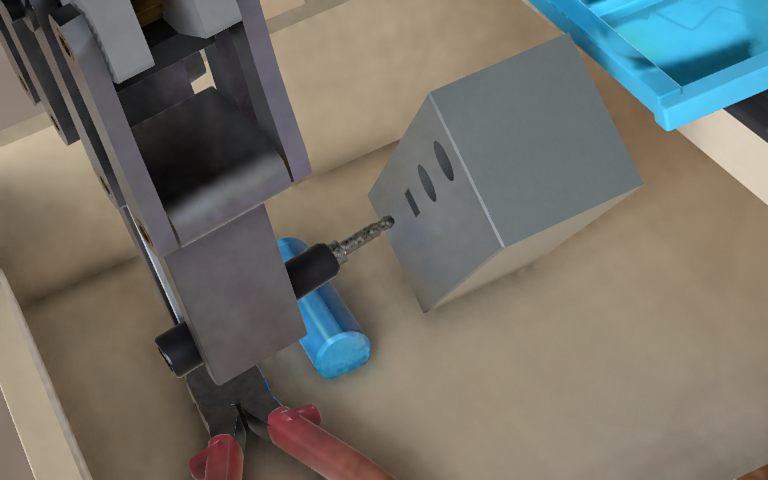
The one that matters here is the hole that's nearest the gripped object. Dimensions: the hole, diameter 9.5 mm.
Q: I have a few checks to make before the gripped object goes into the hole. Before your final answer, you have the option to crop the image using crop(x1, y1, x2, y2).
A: crop(250, 100, 490, 340)
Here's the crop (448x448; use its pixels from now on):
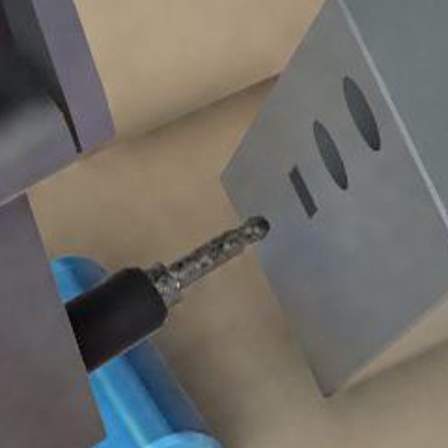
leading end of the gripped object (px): (267, 221)
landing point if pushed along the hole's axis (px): (338, 189)
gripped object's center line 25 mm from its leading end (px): (98, 325)
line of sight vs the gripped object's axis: 76°

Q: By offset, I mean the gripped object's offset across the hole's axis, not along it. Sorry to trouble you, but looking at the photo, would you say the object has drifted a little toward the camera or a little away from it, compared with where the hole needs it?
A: away

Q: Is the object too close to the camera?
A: No.
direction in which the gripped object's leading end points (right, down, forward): [0.83, -0.51, 0.22]
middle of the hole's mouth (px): (330, 155)

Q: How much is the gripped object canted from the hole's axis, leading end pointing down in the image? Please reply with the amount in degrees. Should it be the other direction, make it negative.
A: -7

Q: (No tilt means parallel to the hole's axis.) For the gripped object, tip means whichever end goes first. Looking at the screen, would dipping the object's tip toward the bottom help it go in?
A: Yes
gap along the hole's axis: 1.0 cm
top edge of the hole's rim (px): (314, 120)

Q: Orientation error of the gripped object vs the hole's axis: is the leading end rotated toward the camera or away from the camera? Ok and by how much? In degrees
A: away, 2°

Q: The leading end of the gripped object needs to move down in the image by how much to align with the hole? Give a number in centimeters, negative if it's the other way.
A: -0.4

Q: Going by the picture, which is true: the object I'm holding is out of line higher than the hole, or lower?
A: lower
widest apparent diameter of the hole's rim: 76 px
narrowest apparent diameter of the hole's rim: 18 px
